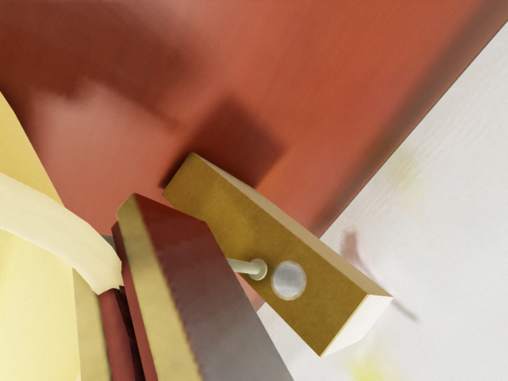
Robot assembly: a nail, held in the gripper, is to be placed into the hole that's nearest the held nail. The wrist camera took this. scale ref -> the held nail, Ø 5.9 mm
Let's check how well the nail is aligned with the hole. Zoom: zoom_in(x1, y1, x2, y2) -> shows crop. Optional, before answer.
zoom_in(220, 180, 350, 310)
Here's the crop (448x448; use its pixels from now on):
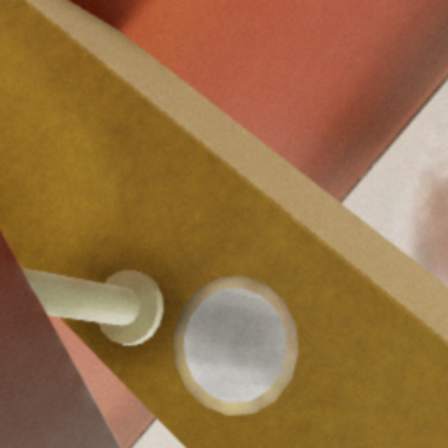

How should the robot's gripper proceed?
Tilt the nail's tail end 3° closer to the camera, pivoting on its leading end. Move the nail 1.6 mm down in the image and 6.9 mm closer to the camera. Then push it straight in.
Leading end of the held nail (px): (131, 307)
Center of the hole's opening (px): (234, 344)
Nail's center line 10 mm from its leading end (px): (63, 296)
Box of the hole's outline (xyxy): [184, 288, 286, 402]
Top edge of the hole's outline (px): (241, 287)
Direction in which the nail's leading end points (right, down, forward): [0.52, 0.28, 0.81]
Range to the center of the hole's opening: 10.0 cm
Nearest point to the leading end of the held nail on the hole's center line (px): (204, 340)
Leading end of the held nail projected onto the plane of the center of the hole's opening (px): (164, 313)
